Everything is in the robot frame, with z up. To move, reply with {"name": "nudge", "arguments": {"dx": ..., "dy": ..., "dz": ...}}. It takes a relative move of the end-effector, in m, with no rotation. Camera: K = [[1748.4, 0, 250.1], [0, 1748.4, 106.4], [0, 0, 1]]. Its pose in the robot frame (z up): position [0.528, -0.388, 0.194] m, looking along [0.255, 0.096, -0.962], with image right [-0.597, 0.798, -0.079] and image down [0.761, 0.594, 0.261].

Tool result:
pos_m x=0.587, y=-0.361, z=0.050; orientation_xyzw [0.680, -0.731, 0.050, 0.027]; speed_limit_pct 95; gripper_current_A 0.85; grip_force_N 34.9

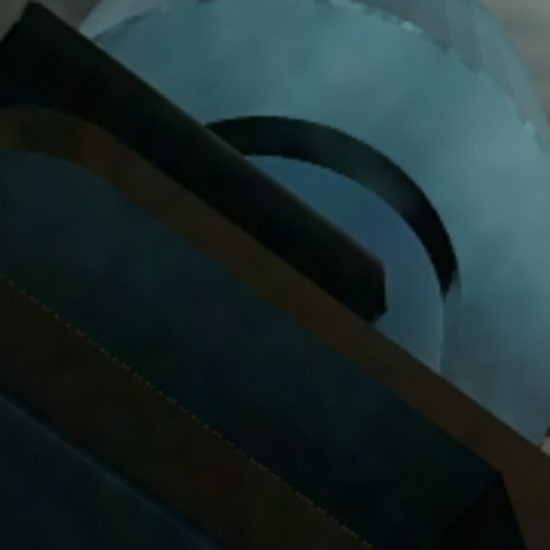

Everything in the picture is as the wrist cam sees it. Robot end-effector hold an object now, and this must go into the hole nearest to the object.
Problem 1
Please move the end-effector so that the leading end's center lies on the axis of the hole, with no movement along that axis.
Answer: {"name": "nudge", "arguments": {"dx": 0.002, "dy": 0.001, "dz": 0.000}}
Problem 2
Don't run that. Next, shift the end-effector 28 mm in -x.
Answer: {"name": "nudge", "arguments": {"dx": -0.028, "dy": 0.000, "dz": 0.000}}
